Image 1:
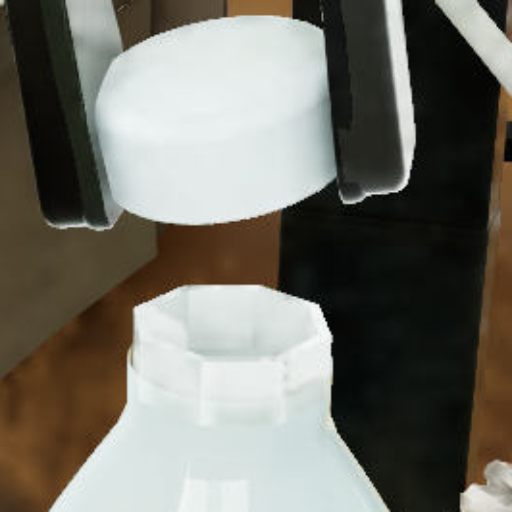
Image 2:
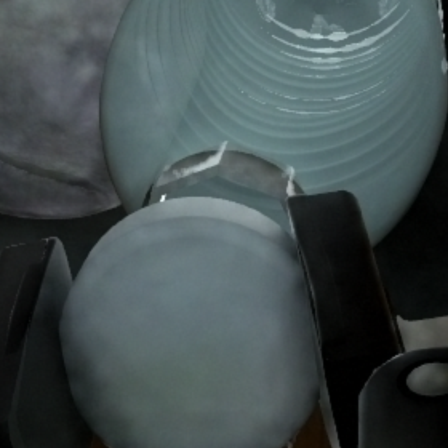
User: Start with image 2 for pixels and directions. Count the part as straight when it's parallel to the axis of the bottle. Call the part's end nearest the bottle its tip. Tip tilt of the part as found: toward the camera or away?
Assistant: As found, the tip is tilted 14° away from the camera.
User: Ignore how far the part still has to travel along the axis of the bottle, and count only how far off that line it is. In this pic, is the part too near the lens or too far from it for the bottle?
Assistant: Too near
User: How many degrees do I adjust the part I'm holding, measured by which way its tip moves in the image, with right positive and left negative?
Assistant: 3°
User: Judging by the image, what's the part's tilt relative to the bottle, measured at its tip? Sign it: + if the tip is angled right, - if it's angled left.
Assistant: -3°
